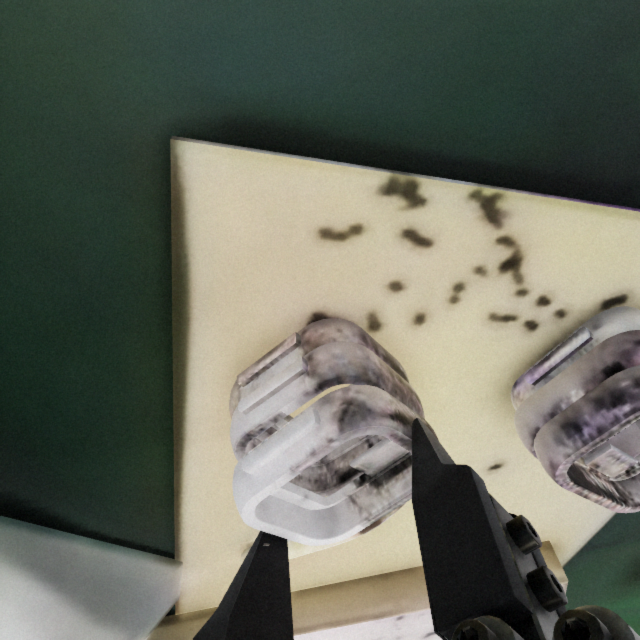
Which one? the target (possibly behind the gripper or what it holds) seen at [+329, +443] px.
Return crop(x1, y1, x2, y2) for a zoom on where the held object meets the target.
crop(130, 210, 500, 580)
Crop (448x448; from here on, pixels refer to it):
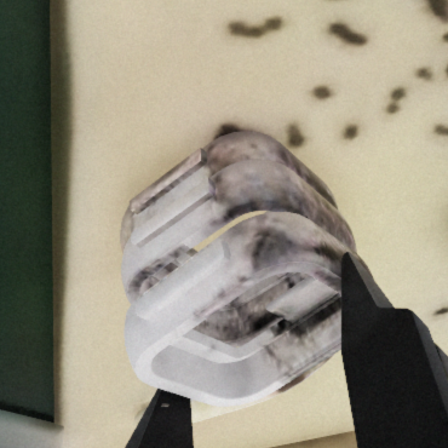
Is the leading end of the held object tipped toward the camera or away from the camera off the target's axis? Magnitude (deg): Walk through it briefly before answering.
Leading end at (247, 296)
10 mm back along its center line: (258, 336)
If it were straight, that would be at (252, 335)
The difference has a component of 1.5 px away from the camera
At about 2.71 px/mm, that's 1.5 / 2.71 = 0.6 mm
Its back end leans asin(0.6 / 10) = 3° that way, so its leading end points toward the camera
Final answer: Toward, 3 deg
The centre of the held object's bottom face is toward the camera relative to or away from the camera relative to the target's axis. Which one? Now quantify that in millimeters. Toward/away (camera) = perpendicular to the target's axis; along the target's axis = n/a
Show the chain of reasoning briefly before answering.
Leading end at (247, 296), target at (241, 282)
Gap along the axis ≈ 3.9 mm
Pushed straight on, it lands at (245, 282)
Its miss has a component of 0.6 px away from the camera
Scale that way ≈ 2.75 px/mm
Offset = 0.6 / 2.75 = 0.2 mm
Final answer: Away, 0.2 mm
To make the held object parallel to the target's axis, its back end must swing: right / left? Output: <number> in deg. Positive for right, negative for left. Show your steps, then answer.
Leading end at (247, 296)
10 mm back along its center line: (258, 336)
If it were straight, that would be at (252, 335)
The difference has a component of 5.7 px right
At about 4.72 px/mm, that's 5.7 / 4.72 = 1.2 mm
Its back end leans asin(1.2 / 10) = 7° that way, so its leading end points left
Final answer: -7
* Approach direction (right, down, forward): [-0.09, -0.61, 0.79]
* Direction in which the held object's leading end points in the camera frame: [-0.22, -0.63, 0.74]
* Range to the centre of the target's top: 14.2 cm
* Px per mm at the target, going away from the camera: 2.7
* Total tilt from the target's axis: 8 deg
